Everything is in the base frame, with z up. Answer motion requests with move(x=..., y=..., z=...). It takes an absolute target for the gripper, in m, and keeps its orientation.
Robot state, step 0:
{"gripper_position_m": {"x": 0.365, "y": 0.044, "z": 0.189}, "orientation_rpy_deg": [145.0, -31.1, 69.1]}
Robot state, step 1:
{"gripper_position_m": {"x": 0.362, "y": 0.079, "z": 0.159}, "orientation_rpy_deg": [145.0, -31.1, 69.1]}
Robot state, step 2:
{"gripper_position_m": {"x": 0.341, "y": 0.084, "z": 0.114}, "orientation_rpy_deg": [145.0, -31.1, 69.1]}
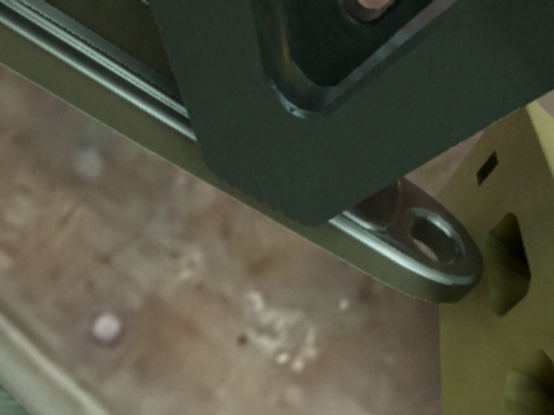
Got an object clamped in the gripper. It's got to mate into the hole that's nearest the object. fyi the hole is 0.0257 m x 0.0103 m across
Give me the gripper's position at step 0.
{"x": 0.365, "y": 0.044, "z": 0.189}
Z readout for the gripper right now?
0.114
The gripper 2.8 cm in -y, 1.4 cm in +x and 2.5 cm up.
move(x=0.355, y=0.056, z=0.139)
